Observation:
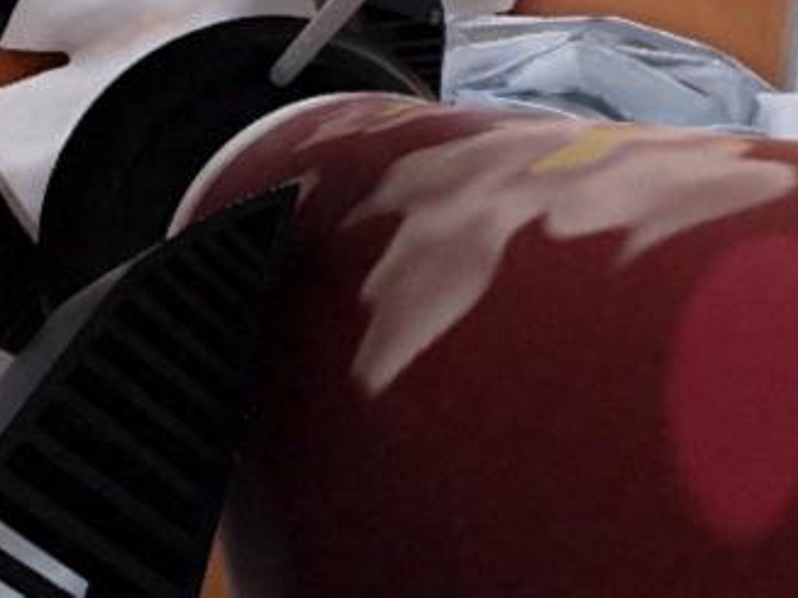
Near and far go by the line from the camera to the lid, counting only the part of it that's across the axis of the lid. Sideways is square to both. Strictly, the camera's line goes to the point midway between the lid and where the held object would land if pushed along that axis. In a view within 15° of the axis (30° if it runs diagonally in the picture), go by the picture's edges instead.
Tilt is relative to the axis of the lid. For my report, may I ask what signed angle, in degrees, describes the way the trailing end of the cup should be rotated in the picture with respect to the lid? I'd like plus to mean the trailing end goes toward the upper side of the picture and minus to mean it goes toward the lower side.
+4°
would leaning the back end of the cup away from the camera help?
no
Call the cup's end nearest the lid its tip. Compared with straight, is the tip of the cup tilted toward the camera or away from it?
The tip is tilted 5° toward the camera.
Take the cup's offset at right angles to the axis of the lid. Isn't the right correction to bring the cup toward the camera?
Yes
